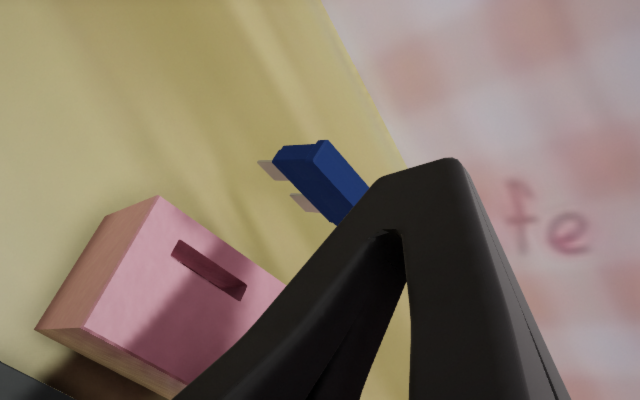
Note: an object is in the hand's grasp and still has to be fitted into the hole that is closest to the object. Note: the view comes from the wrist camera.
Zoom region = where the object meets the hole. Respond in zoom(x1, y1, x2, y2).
zoom(120, 40, 410, 330)
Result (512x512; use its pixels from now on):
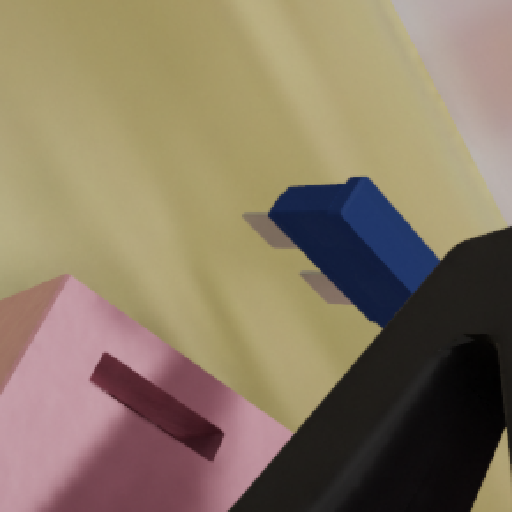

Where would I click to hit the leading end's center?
(287, 259)

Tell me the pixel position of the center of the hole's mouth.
(159, 408)

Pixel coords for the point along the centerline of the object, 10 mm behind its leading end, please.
(353, 261)

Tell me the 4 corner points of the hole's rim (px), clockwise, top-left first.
(104, 350), (225, 433), (212, 463), (87, 381)

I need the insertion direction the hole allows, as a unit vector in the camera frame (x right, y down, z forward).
[-0.65, 0.18, 0.74]

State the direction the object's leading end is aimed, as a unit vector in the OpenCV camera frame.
[-0.66, -0.04, 0.75]

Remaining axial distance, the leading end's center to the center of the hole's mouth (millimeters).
27 mm

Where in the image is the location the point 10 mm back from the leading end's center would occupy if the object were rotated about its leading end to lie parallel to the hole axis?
(353, 238)

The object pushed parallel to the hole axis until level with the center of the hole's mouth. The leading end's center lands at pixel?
(147, 303)

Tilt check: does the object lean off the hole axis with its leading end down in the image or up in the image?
up

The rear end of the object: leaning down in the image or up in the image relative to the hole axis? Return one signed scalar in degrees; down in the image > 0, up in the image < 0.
+12

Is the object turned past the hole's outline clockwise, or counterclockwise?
clockwise

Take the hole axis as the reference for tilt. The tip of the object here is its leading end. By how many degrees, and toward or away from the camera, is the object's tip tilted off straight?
2 degrees, away from the camera.

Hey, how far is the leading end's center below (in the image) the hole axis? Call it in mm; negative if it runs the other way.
-12

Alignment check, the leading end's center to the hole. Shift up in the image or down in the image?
down
